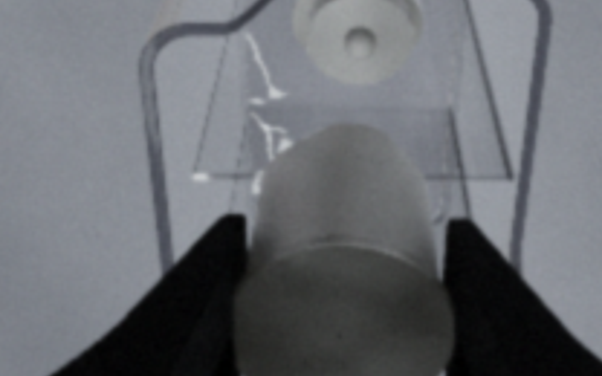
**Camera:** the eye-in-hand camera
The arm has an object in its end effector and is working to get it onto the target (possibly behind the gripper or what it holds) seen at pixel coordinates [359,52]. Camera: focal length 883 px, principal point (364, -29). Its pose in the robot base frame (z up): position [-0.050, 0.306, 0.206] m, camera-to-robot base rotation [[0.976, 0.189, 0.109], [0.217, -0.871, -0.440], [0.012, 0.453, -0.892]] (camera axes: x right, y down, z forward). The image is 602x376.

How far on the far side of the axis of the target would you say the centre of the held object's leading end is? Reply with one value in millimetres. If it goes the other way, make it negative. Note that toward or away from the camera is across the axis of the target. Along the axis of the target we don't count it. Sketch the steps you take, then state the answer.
Leading end at (344, 195), target at (359, 52)
Gap along the axis ≈ 33.1 mm
Pushed straight on, it lands at (345, 67)
Its miss has a component of 15.5 px farther from the camera
Scale that way ≈ 4.81 px/mm
Offset = 15.5 / 4.81 = 3.2 mm
Answer: 3.2

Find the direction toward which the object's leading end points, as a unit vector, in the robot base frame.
[0.02, -0.06, -1.00]

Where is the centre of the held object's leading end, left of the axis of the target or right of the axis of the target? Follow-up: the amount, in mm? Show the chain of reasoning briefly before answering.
Leading end at (344, 195), target at (359, 52)
Gap along the axis ≈ 33.1 mm
Pushed straight on, it lands at (345, 67)
Its miss has a component of 14.1 px left
Scale that way ≈ 5.69 px/mm
Offset = 14.1 / 5.69 = 2.5 mm
Answer: left, 2.5 mm

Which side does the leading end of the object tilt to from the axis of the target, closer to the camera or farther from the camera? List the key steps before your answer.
If it were straight, the object would be seen about 41° from end-on
It's seen about 37° from end-on
Its tail end leans 41 - 37 = 4° closer to the camera, so its leading end points farther from the camera
Answer: farther

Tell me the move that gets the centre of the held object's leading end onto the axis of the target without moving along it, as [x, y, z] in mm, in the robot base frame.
[1.7, 3.7, 0.0]

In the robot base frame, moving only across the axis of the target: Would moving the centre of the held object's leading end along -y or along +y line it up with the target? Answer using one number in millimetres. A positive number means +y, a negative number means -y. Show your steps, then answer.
Move right ≈ 2.5 mm, along [0.98, 0.21, 0.00]
Move farther from the camera ≈ -3.2 mm, along [0.21, -0.98, 0.00]
y: 2.5 × 0.21 + -3.2 × -0.98 = 3.7 mm
Answer: 3.7

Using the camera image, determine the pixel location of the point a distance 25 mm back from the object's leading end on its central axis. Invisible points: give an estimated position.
(341, 328)

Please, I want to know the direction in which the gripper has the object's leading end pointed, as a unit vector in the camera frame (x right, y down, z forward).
[-0.01, -0.39, 0.92]

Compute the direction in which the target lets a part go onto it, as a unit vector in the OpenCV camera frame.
[-0.01, -0.45, 0.89]
